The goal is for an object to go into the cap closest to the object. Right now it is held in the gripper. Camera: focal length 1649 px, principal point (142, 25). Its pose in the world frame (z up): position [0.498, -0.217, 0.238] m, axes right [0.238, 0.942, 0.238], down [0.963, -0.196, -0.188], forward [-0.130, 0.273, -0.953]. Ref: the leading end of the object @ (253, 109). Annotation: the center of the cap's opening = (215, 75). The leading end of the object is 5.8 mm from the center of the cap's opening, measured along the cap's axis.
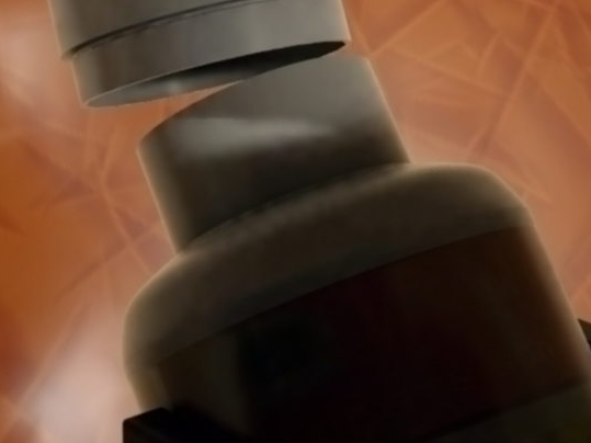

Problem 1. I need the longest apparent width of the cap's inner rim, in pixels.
265 px
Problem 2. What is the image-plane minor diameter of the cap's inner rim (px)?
25 px
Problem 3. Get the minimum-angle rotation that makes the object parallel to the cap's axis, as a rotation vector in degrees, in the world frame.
[0, 12, -4]
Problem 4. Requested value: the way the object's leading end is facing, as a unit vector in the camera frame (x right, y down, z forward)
[-0.34, -0.89, 0.30]
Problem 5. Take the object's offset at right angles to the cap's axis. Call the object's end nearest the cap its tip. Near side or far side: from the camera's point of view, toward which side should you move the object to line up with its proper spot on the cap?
Far side
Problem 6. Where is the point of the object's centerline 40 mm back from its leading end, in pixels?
(369, 401)
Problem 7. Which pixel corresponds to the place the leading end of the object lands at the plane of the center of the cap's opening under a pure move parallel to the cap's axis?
(243, 66)
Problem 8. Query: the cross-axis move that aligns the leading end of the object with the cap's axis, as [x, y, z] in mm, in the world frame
[0.0, -2.6, -4.1]
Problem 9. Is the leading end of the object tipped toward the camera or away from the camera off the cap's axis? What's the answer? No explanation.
away
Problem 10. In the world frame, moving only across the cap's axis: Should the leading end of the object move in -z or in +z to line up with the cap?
-z
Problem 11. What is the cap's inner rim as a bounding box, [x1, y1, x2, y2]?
[86, 41, 344, 107]
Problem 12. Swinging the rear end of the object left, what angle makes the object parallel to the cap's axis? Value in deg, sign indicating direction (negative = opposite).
8
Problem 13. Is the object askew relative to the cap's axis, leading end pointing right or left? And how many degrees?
left, 8°
